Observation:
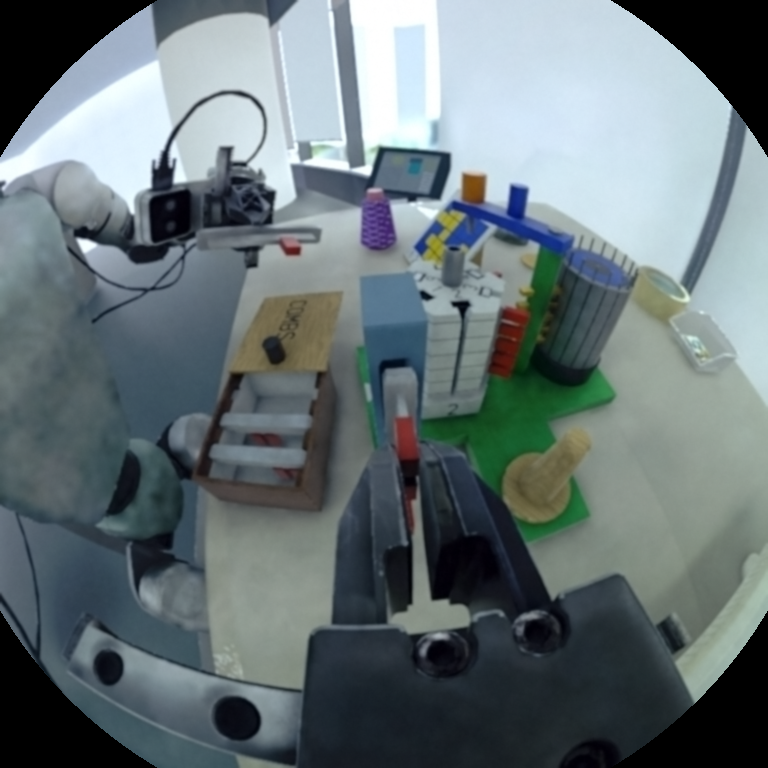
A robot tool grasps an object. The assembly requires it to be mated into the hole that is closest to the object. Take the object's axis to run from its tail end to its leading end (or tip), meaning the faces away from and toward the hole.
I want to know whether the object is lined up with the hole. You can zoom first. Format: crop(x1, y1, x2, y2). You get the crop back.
crop(240, 300, 490, 550)
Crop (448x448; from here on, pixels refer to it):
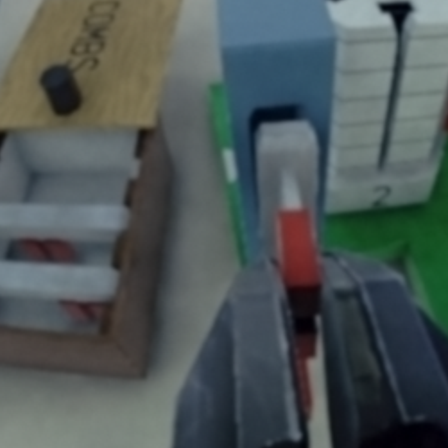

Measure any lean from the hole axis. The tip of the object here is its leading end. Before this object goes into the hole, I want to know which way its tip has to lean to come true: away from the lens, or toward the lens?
Toward the lens

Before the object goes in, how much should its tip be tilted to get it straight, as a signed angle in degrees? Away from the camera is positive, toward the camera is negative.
-14°

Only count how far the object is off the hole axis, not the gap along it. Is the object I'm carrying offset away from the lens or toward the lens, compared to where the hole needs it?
It's offset away from the lens.

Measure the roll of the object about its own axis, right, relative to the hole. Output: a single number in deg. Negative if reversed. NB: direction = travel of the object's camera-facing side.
1

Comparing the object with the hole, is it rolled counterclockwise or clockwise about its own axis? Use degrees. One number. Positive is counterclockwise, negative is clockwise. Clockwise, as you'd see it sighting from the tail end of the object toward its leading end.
-1
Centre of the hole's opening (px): (282, 219)
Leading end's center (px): (285, 258)
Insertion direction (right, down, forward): [-0.09, -0.76, 0.65]
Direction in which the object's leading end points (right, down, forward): [-0.05, -0.58, 0.81]
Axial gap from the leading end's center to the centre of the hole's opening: 11 mm
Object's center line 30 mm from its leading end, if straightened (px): (301, 372)
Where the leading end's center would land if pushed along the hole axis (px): (281, 222)
